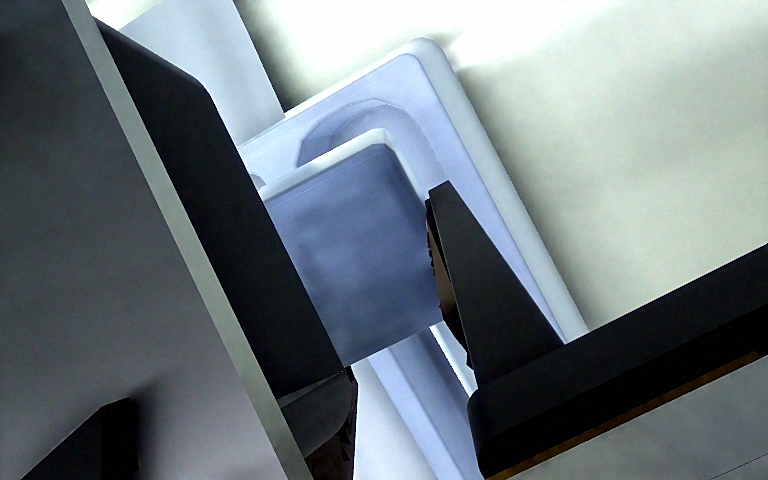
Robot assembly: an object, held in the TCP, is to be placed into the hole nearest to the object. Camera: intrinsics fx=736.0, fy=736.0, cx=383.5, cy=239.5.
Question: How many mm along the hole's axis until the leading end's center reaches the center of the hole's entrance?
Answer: 68 mm
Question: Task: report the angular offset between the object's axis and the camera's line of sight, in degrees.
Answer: 17 degrees
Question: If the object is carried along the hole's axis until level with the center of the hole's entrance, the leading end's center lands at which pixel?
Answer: x=418, y=161
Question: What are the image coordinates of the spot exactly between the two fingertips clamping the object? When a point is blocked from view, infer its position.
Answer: x=388, y=295
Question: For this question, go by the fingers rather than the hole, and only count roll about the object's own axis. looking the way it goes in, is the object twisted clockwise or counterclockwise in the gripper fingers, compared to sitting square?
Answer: clockwise
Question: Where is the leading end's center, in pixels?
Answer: x=359, y=232
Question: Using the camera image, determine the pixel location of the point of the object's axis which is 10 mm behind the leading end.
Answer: x=358, y=250
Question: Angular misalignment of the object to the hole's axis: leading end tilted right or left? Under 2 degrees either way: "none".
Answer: Left
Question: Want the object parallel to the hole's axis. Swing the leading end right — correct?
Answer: Yes
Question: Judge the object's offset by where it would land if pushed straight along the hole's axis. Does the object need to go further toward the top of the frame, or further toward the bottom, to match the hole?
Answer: Further toward the bottom
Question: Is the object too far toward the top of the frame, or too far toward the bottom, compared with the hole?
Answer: Too far toward the top
